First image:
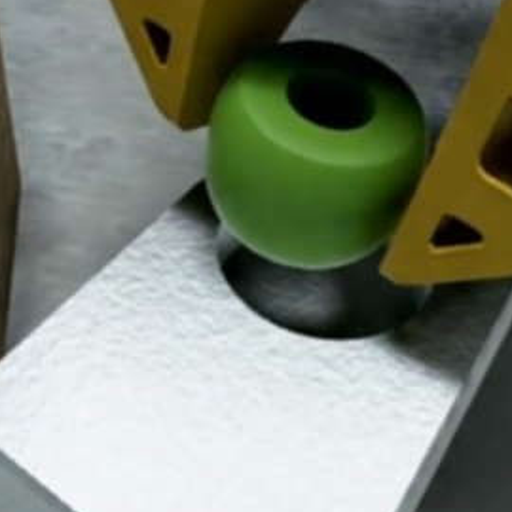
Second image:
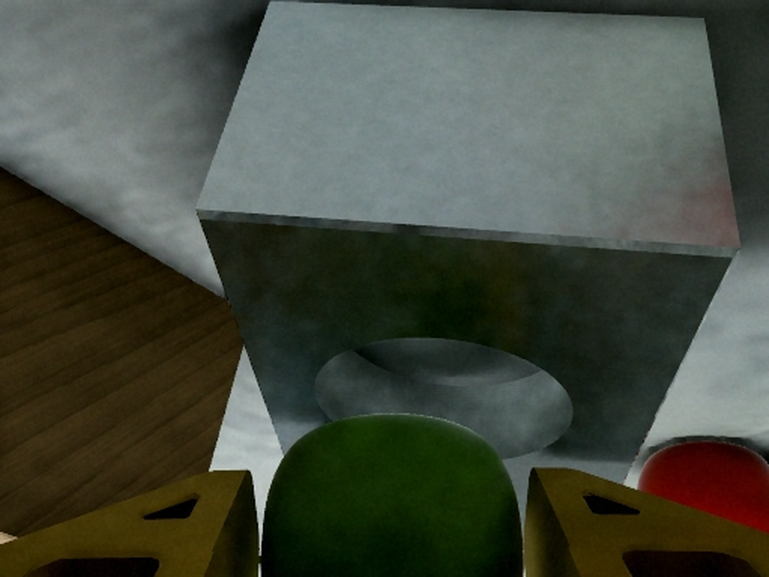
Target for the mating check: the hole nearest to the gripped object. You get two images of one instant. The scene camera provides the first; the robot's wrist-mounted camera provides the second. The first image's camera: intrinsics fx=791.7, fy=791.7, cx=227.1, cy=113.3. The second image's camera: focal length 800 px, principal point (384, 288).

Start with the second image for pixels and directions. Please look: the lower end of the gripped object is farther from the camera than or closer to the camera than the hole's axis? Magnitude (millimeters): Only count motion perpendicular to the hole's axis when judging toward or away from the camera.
Farther, 1 mm
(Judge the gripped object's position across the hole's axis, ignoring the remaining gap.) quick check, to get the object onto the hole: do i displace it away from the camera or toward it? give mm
toward the camera, 1 mm
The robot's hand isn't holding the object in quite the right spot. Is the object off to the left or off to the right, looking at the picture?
It's off to the left.
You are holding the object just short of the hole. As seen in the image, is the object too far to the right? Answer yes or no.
No
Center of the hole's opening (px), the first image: (324, 248)
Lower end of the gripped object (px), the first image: (297, 200)
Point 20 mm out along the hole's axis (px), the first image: (344, 143)
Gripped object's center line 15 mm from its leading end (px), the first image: (322, 124)
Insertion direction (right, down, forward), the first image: [-0.05, 0.78, 0.62]
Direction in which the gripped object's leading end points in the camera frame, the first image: [-0.15, 0.72, 0.67]
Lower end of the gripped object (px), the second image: (391, 457)
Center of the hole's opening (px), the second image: (441, 407)
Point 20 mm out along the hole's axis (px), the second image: (423, 573)
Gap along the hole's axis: 7 mm
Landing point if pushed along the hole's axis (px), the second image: (398, 404)
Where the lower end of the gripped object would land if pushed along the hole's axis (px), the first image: (292, 233)
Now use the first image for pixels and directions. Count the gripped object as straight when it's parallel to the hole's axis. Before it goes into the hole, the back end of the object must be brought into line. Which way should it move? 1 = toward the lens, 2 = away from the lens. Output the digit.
2
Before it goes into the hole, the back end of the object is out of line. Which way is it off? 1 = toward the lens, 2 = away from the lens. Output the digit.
1
